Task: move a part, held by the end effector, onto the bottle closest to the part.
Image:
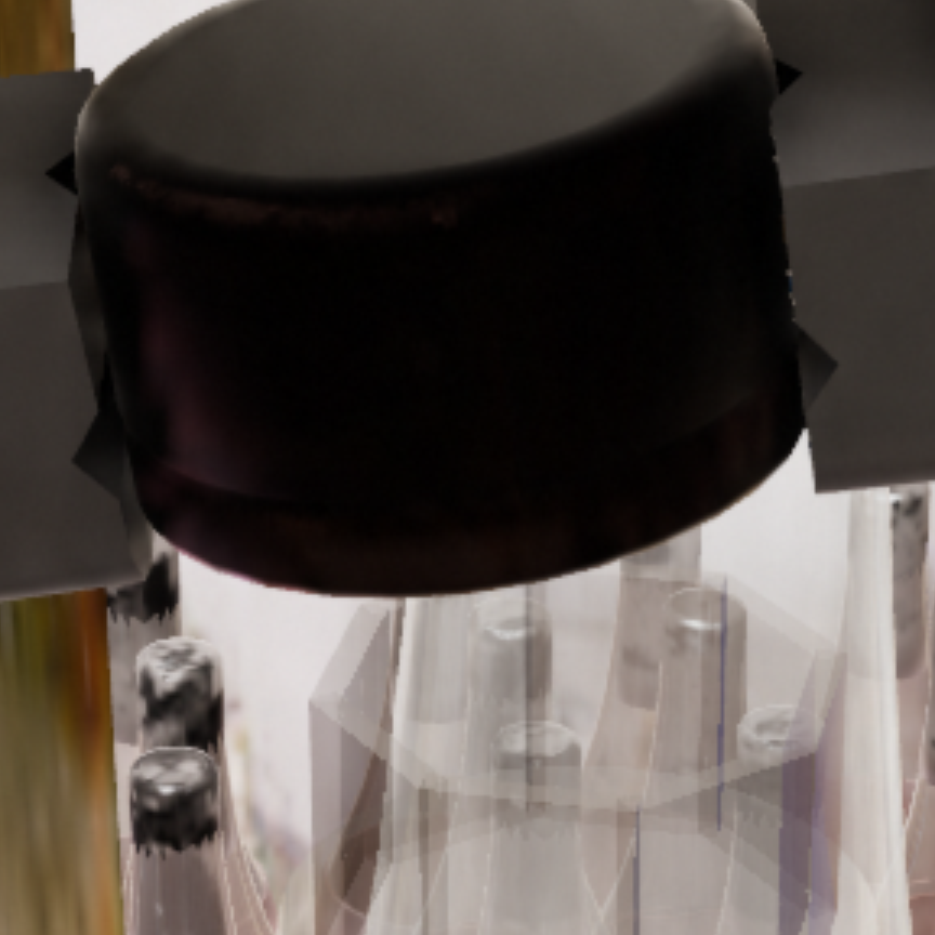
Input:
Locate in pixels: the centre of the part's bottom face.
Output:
x=472, y=435
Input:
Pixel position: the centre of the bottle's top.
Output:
x=580, y=675
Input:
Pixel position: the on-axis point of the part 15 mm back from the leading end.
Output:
x=424, y=117
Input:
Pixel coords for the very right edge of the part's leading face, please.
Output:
x=814, y=395
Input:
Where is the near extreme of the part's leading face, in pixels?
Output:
x=468, y=596
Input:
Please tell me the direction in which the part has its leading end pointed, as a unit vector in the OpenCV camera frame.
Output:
[0.14, 0.88, 0.46]
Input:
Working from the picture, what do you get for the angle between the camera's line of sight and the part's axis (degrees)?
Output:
64.4°
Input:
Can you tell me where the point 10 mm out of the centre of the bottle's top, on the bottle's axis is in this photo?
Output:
x=581, y=475
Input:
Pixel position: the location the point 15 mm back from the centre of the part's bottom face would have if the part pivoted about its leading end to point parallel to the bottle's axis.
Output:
x=470, y=114
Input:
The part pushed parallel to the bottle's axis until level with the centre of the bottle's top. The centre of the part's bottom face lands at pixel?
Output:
x=474, y=677
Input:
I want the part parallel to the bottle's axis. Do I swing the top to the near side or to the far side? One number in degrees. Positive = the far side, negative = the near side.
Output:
0.4
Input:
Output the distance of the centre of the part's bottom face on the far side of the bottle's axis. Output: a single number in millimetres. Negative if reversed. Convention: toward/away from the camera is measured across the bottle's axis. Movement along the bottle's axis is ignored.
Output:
-0.2
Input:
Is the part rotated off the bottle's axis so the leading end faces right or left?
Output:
right
